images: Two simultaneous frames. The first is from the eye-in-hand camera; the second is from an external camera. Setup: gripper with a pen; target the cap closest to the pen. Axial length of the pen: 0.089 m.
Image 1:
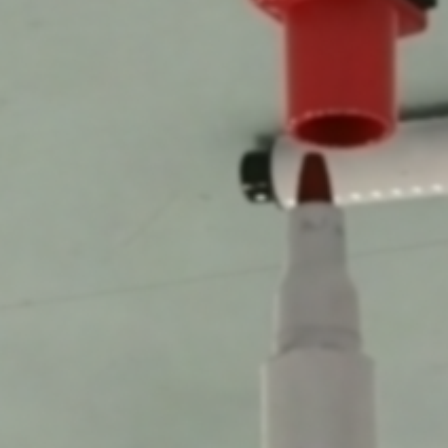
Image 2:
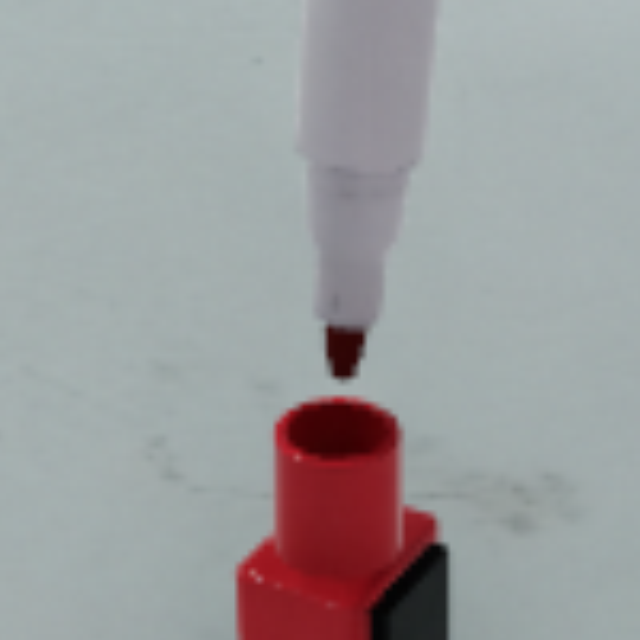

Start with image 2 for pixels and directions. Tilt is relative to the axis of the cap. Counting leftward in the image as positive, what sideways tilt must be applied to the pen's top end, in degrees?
4.5°
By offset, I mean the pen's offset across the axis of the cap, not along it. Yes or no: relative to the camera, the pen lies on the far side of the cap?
Yes
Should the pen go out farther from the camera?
No
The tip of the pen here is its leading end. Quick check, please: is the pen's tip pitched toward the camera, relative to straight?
Yes
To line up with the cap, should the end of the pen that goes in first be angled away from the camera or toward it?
away
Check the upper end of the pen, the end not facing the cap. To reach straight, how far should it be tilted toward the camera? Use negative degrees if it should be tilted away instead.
1.6°
